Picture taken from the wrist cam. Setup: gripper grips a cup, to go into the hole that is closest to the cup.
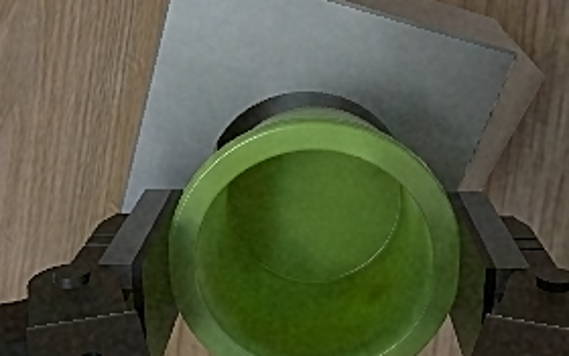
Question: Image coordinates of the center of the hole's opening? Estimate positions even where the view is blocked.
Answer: [306, 183]

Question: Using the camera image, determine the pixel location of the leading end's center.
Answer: [315, 196]

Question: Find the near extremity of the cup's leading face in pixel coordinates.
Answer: [313, 105]

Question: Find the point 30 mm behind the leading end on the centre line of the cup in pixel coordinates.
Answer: [314, 253]

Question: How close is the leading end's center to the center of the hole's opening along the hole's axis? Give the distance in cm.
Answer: 0.62 cm

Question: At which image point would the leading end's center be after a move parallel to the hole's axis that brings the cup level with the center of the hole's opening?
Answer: [314, 182]

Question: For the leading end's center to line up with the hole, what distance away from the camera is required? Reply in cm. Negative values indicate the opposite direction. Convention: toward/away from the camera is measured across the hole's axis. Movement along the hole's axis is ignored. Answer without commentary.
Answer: 0.00

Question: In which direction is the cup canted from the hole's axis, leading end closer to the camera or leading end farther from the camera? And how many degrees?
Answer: farther, 10 deg

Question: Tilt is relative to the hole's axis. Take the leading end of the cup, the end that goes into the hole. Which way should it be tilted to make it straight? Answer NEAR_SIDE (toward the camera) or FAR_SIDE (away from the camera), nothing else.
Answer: NEAR_SIDE
